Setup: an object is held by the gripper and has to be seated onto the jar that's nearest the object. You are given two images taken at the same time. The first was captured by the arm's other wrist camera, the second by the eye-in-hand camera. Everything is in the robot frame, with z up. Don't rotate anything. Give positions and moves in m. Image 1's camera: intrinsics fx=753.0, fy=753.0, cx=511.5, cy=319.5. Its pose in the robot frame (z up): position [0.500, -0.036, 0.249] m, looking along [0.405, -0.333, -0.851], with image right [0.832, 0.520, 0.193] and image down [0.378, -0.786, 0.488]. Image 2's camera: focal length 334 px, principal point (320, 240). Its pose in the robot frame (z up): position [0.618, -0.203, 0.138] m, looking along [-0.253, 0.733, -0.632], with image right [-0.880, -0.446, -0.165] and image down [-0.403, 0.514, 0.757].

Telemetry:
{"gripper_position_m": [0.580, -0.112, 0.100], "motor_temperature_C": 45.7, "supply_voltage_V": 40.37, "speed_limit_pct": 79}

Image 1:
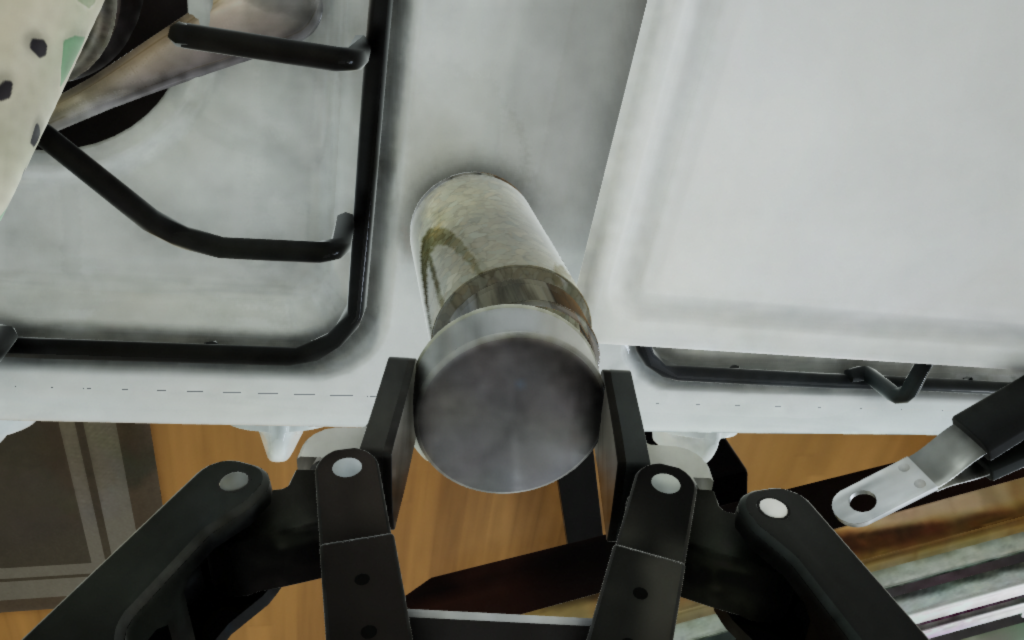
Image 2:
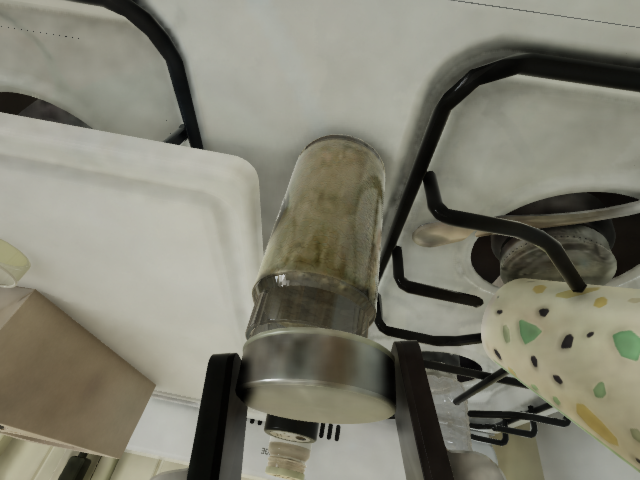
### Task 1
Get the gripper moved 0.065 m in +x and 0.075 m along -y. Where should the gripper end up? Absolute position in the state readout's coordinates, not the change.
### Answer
[0.645, -0.187, 0.100]
